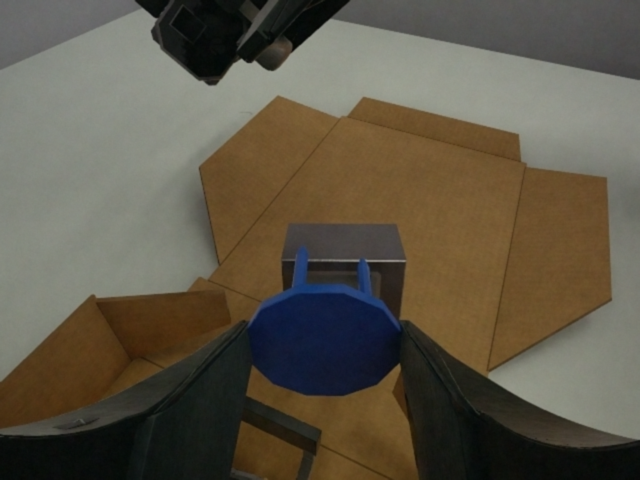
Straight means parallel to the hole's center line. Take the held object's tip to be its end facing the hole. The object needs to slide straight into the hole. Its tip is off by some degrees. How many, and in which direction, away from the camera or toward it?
6 degrees, toward the camera.
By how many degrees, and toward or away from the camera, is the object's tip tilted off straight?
6 degrees, toward the camera.
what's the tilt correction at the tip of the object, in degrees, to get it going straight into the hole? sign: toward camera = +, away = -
-6°
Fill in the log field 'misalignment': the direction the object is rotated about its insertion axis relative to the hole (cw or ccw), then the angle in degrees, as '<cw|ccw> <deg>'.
cw 14
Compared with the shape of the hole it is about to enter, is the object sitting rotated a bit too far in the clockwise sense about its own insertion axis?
Yes
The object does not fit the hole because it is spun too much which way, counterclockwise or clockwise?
clockwise
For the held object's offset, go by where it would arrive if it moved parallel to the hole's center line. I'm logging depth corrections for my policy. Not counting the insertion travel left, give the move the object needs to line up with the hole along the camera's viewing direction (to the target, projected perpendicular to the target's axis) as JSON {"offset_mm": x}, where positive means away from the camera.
{"offset_mm": 21}
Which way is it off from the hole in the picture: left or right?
Left
